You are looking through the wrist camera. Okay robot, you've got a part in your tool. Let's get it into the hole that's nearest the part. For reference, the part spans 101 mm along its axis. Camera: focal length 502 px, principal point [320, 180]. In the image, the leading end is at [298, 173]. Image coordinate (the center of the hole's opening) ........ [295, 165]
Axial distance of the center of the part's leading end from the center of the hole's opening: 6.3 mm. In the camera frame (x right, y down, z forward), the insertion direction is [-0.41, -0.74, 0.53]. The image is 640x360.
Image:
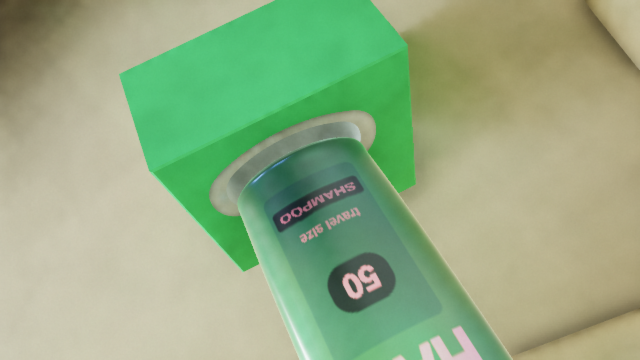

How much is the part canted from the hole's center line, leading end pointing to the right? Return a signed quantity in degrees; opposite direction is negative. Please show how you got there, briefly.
Leading end at [298, 173]
50 mm back along its center line: [381, 324]
If it were straight, that would be at [379, 326]
The difference has a component of 2.7 px to the right
At about 4.21 px/mm, that's 2.7 / 4.21 = 0.6 mm
Its rear end leans asin(0.6 / 50) = 1° that way, so its leading end points to the left
Final answer: -1
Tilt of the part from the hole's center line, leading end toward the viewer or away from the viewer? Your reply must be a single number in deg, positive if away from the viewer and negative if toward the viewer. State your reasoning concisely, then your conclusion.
If it were straight, the part would be seen about 56° from end-on
It's seen about 55° from end-on
Its rear end leans 56 - 55 = 1° toward the viewer, so its leading end points away from the viewer
Final answer: +1
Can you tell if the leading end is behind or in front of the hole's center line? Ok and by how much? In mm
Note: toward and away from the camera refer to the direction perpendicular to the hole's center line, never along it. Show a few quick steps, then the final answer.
Leading end at [298, 173], hole at [295, 165]
Gap along the axis ≈ 6.3 mm
Pushed straight in, it lands at [290, 157]
Its miss has a component of 9.5 px toward the viewer
Scale that way ≈ 1.92 px/mm
Offset = 9.5 / 1.92 = 4.9 mm
Final answer: 4.9 mm in front
